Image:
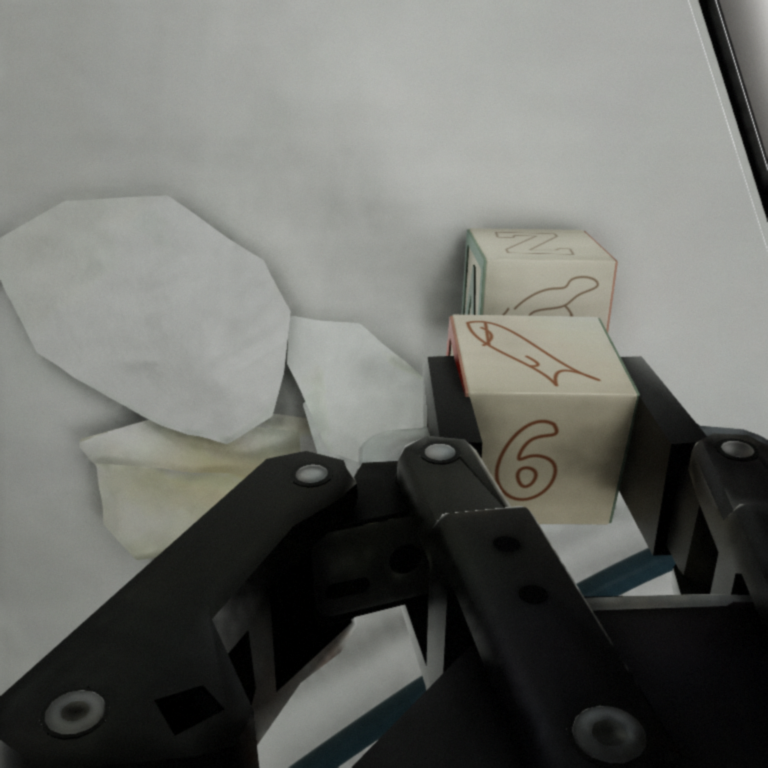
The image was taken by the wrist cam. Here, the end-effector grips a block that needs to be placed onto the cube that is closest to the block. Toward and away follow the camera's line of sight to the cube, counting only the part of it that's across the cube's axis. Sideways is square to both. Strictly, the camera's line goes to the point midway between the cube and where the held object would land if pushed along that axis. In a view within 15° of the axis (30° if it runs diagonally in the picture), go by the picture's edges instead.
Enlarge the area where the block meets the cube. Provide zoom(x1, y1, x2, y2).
zoom(260, 170, 650, 560)
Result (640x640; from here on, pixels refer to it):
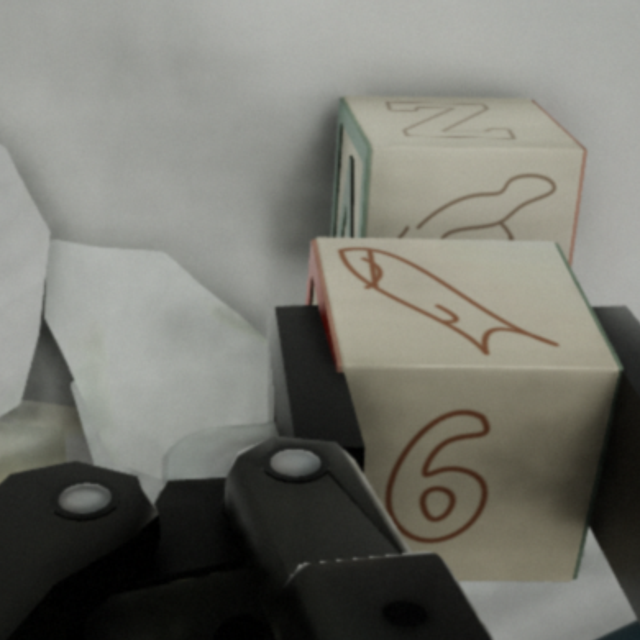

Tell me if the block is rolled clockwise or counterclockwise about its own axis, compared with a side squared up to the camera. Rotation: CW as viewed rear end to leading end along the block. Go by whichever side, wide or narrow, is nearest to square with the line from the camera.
Clockwise

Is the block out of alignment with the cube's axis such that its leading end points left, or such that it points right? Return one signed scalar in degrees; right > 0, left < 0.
5

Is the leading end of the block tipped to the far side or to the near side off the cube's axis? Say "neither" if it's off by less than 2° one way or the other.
Near side

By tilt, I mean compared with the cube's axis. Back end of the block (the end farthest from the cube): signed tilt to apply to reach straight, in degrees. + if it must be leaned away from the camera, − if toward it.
-7°

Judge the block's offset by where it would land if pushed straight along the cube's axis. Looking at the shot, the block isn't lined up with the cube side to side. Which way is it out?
Left

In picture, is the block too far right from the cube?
No

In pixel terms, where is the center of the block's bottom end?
[420, 340]

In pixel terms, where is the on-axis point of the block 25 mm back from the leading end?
[456, 455]

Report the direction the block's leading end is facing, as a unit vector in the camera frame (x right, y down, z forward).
[-0.03, -0.53, 0.85]

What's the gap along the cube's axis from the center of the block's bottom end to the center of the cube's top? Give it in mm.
21.6 mm

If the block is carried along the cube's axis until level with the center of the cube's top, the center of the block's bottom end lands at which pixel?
[392, 280]

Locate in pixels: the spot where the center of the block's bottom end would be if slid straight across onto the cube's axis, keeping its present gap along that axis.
[504, 306]
